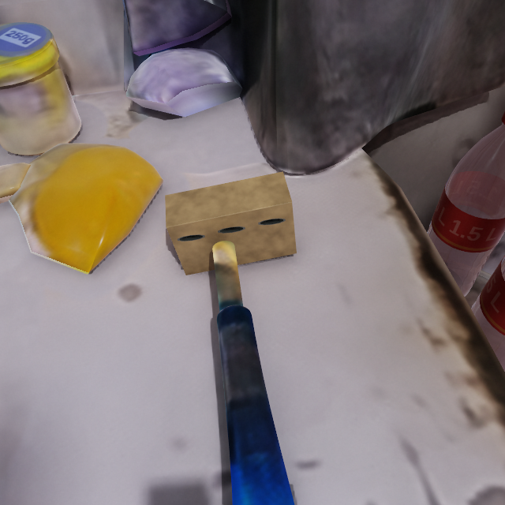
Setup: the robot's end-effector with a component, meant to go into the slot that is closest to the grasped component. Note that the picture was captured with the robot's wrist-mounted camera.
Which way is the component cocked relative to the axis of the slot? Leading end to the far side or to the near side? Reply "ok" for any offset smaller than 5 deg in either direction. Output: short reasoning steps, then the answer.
If it were straight, the component would be seen about 47° from end-on
It's seen about 49° from end-on
Its tail end leans 49 - 47 = 2° to the far side, so its leading end points to the near side
=> ok
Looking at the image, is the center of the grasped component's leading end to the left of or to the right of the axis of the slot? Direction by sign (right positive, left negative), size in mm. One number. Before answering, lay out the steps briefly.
Leading end at (222, 240), slot at (231, 229)
Gap along the axis ≈ 6.0 mm
Pushed straight in, it lands at (221, 233)
Its miss has a component of 10.3 px left
Scale that way ≈ 1.68 px/mm
Offset = 10.3 / 1.68 = 6.1 mm
=> -6.1
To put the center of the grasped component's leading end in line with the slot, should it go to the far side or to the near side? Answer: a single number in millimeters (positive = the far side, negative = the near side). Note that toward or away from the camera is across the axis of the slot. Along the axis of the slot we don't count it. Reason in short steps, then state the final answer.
Leading end at (222, 240), slot at (231, 229)
Gap along the axis ≈ 6.0 mm
Pushed straight in, it lands at (221, 233)
Its miss has a component of 2.3 px to the far side
Scale that way ≈ 1.16 px/mm
Offset = 2.3 / 1.16 = 2.0 mm
=> -2.0
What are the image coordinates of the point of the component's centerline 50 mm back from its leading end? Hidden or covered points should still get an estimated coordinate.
(232, 312)
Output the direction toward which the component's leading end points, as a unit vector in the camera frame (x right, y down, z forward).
[-0.14, -0.76, 0.64]
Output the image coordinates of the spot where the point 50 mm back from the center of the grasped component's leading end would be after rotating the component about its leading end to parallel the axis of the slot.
(232, 311)
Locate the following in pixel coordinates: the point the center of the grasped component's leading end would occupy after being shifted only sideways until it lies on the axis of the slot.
(232, 237)
